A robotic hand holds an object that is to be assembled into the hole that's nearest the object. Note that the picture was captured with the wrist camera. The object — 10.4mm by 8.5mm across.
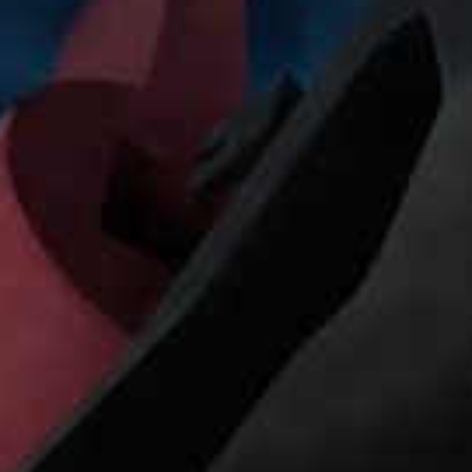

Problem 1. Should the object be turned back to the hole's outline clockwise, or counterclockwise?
counterclockwise

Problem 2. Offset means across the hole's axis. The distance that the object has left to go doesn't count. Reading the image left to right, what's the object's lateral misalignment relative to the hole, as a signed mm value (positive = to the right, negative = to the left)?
+2.8 mm

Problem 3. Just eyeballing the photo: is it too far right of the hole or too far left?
It's too far right.

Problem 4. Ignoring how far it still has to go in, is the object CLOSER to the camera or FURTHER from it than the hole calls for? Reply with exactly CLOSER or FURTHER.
CLOSER

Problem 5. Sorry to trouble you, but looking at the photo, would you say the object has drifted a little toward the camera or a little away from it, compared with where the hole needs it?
toward

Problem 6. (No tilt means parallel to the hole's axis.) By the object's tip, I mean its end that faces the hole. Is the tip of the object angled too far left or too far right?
Too far left

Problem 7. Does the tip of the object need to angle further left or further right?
Further right
